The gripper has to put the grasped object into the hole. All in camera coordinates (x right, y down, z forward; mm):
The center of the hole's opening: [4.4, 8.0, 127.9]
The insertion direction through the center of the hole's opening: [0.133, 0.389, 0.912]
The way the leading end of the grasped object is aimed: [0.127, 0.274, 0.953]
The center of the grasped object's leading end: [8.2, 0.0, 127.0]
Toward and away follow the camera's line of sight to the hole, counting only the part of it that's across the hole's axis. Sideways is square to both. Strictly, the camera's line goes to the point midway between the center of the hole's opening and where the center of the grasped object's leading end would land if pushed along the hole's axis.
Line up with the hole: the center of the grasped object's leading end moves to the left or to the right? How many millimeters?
Left, 5.6 mm

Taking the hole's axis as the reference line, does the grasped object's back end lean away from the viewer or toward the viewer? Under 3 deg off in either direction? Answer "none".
Toward

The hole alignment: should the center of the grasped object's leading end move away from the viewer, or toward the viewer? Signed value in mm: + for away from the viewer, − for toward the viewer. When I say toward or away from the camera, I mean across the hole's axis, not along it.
-6.0
